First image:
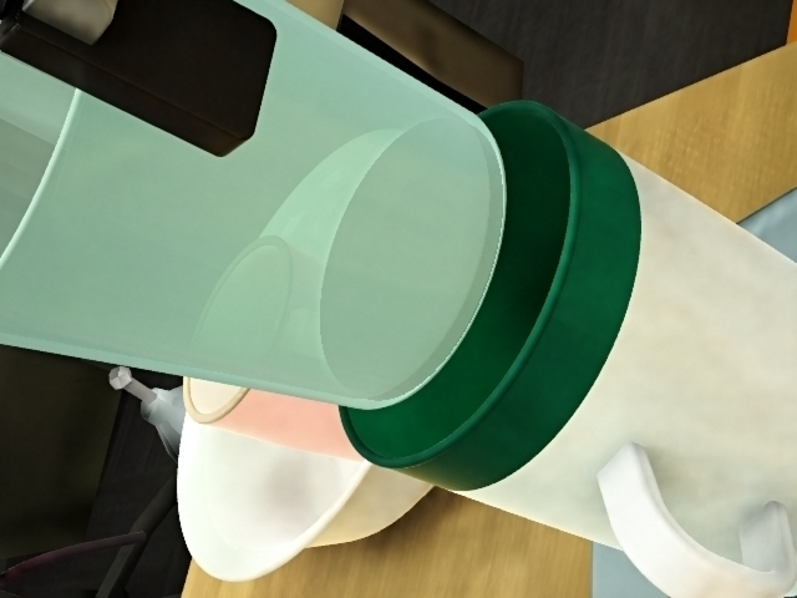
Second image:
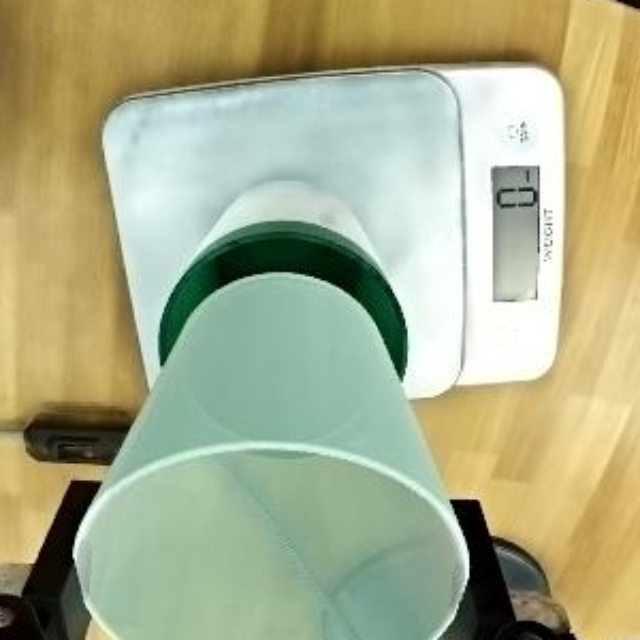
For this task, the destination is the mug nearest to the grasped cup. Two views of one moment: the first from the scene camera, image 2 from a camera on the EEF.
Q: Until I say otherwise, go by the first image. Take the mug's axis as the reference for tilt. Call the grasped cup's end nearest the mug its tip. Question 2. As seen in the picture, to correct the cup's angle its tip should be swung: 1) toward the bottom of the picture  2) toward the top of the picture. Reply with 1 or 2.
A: 1
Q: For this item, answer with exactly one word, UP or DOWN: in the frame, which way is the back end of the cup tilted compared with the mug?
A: DOWN
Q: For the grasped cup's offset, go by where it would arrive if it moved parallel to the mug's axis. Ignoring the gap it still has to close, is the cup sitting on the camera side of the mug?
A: No
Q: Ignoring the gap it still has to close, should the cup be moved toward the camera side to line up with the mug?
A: Yes
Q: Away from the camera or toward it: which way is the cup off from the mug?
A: away
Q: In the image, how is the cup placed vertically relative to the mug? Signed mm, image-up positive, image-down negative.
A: +1 mm
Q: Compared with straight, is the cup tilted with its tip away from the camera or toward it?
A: It's tilted with its tip away from the camera.
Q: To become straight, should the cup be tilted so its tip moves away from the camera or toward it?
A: It should be tilted so its tip moves toward the camera.
